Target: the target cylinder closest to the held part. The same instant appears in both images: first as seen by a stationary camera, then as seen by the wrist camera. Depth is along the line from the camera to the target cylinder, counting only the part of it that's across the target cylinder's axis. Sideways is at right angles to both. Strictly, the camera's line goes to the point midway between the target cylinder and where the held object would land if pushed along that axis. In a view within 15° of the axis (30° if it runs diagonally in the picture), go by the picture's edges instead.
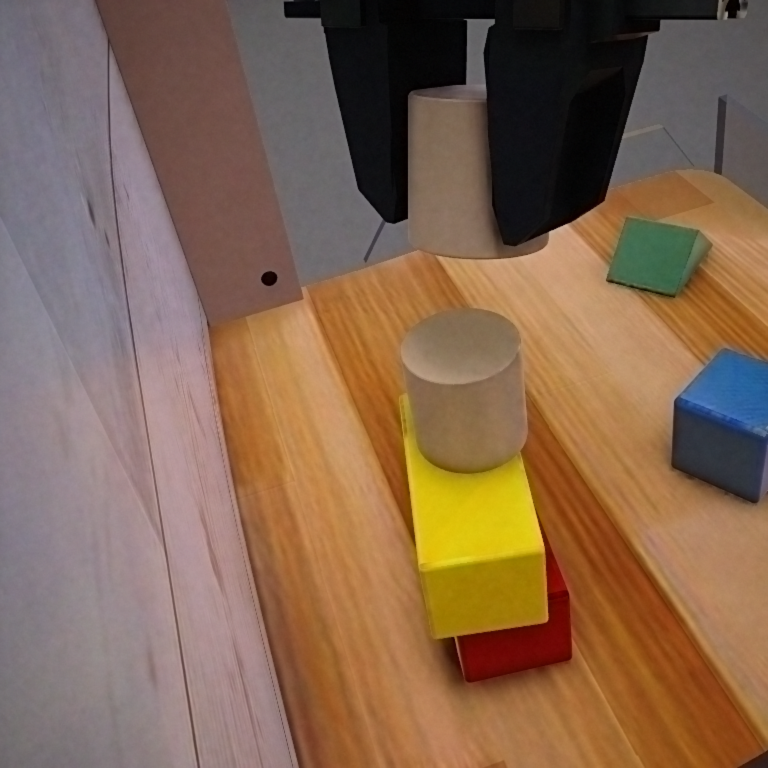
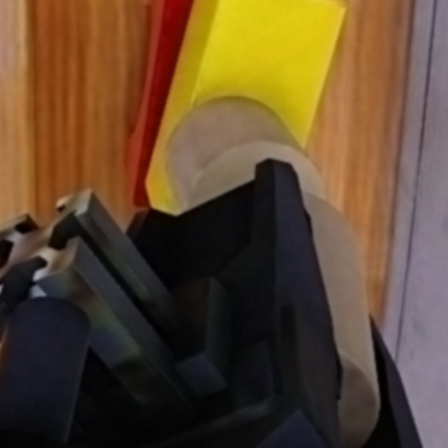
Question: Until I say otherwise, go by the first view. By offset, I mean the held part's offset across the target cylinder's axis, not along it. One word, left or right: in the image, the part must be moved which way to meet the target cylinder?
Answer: left
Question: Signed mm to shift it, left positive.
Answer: 7 mm
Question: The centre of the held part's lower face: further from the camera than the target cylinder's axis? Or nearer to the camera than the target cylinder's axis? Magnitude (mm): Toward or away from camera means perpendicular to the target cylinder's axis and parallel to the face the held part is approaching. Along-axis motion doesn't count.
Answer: nearer, 4 mm
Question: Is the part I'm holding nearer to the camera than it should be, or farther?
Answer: It's nearer than it should be.
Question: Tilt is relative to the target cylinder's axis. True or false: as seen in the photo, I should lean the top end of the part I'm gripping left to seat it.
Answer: True
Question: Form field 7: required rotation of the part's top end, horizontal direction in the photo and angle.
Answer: Left, 8°
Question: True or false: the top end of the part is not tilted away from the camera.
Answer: False
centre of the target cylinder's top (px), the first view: [459, 343]
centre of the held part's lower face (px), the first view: [477, 241]
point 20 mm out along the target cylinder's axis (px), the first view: [450, 272]
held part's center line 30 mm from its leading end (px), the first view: [482, 91]
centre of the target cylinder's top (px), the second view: [257, 211]
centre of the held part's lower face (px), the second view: [269, 258]
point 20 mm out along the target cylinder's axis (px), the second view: [283, 260]
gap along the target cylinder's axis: 29 mm
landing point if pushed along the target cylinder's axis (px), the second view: [232, 185]
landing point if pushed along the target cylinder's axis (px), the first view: [489, 350]
